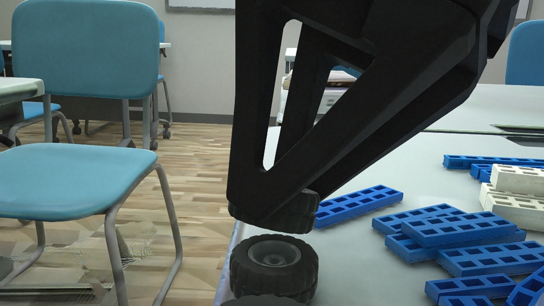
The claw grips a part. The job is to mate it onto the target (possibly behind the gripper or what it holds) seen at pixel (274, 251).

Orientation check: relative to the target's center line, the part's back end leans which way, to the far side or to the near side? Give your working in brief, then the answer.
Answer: Bottom at (269, 222)
10 mm back along its center line: (275, 194)
If it were straight, that would be at (270, 195)
The difference has a component of 2.8 px to the far side
At about 1.09 px/mm, that's 2.8 / 1.09 = 2.6 mm
Its back end leans asin(2.6 / 10) = 15° that way, so its bottom points to the near side
Answer: far side

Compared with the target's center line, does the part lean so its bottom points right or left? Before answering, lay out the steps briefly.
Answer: Bottom at (269, 222)
10 mm back along its center line: (275, 194)
If it were straight, that would be at (270, 195)
The difference has a component of 5.3 px right
At about 2.93 px/mm, that's 5.3 / 2.93 = 1.8 mm
Its back end leans asin(1.8 / 10) = 10° that way, so its bottom points left
Answer: left

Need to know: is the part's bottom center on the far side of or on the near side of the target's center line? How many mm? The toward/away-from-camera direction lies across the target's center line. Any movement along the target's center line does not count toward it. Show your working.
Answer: Bottom at (269, 222), target at (274, 251)
Gap along the axis ≈ 8.5 mm
Pushed straight on, it lands at (268, 245)
Its miss has a component of 6.5 px to the far side
Scale that way ≈ 1.43 px/mm
Offset = 6.5 / 1.43 = 4.5 mm
Answer: far side, 4.5 mm

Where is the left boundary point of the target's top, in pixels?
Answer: (231, 250)

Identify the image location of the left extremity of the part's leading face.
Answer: (227, 213)

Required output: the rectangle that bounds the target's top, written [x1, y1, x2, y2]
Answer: [231, 232, 317, 275]

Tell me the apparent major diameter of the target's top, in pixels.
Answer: 86 px

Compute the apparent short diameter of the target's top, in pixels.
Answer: 43 px

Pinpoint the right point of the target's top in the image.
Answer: (317, 253)

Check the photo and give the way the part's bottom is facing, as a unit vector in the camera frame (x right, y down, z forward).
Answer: [-0.22, 0.98, 0.01]

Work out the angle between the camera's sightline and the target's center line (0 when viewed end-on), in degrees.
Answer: 61°

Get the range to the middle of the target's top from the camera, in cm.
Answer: 14.6 cm

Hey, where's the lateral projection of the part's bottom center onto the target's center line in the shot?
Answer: (275, 229)
